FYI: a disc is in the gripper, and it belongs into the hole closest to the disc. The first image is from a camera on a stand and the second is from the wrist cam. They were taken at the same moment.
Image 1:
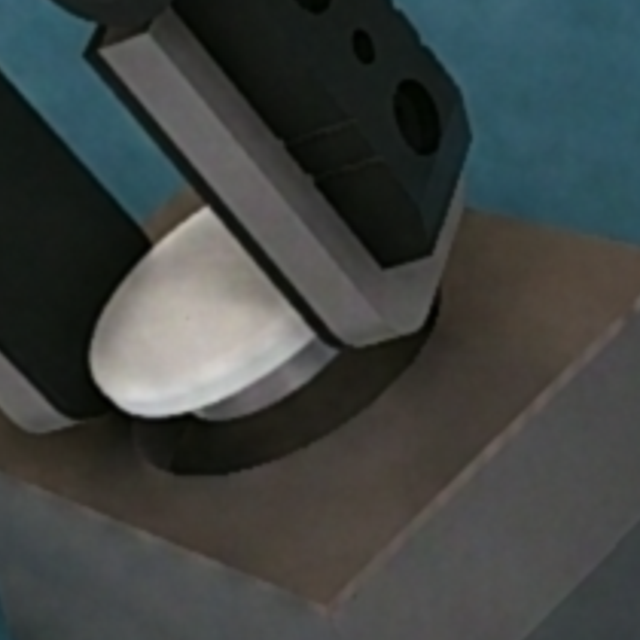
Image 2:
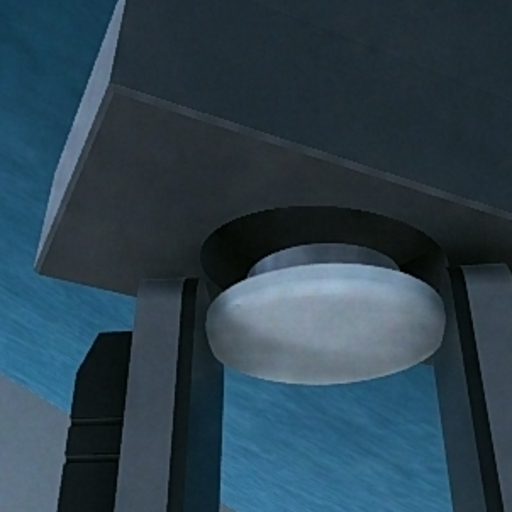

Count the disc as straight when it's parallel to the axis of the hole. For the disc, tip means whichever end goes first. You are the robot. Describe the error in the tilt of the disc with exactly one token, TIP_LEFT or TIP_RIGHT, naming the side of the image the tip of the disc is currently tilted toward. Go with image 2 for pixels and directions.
TIP_LEFT

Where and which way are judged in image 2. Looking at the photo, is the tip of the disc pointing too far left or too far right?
It's pointing too far left.

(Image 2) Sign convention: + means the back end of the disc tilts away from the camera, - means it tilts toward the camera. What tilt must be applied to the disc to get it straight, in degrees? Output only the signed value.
+2
